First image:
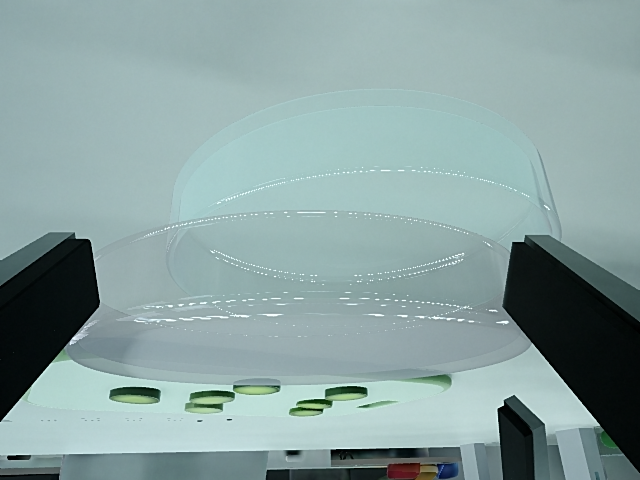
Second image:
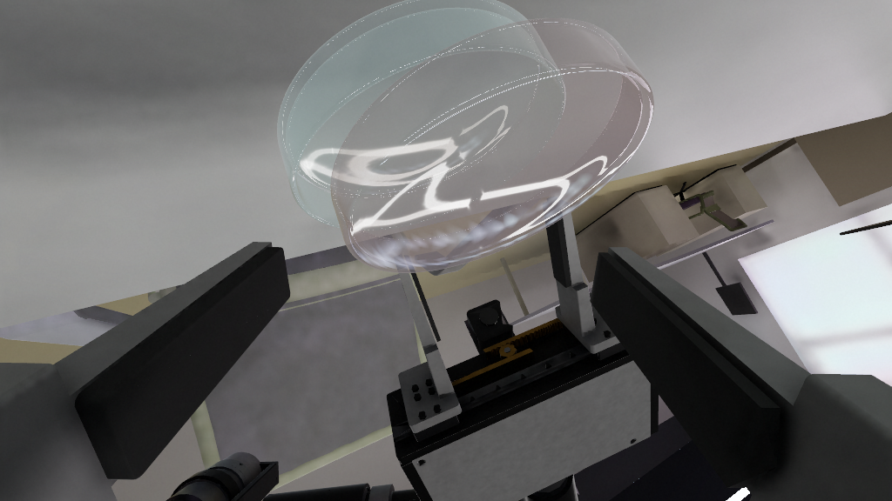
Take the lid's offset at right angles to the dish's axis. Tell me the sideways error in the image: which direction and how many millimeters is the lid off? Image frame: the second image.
Right, 15 mm
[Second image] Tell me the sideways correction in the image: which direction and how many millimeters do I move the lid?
Left, 15 mm
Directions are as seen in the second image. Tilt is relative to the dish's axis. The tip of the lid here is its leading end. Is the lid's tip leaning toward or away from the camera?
It's leaning away from the camera.
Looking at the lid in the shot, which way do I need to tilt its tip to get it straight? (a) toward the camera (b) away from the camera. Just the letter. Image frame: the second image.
a
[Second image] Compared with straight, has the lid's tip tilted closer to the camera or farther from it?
Farther from the camera.
